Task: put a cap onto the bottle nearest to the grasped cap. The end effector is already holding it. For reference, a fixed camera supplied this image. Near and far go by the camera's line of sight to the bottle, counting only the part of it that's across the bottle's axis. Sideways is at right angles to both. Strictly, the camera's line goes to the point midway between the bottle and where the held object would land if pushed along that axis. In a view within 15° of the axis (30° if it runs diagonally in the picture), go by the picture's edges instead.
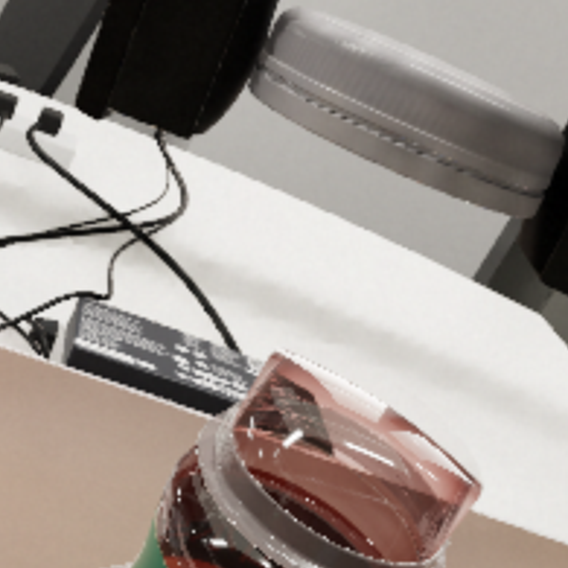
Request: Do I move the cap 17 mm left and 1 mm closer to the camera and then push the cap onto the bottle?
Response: Not yet. That move goes the wrong way. Swing the cap's upper end 5° right, pivoting on its leading end. Move the cap 17 mm right and 1 mm closer to the camera. Then push it straight on.
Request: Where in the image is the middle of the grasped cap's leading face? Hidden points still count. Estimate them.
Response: (393, 144)
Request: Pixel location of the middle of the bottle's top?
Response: (378, 420)
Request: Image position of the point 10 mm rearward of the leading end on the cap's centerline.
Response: (424, 74)
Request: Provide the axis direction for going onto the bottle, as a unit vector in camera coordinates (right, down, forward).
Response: [-0.42, 0.75, 0.51]
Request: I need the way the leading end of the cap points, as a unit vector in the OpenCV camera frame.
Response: [-0.33, 0.79, 0.52]
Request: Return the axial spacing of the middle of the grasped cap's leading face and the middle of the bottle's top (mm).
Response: 34
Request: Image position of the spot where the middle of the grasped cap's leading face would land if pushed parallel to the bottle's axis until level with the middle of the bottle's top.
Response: (275, 353)
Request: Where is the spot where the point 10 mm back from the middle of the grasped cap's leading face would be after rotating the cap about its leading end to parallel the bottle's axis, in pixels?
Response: (430, 78)
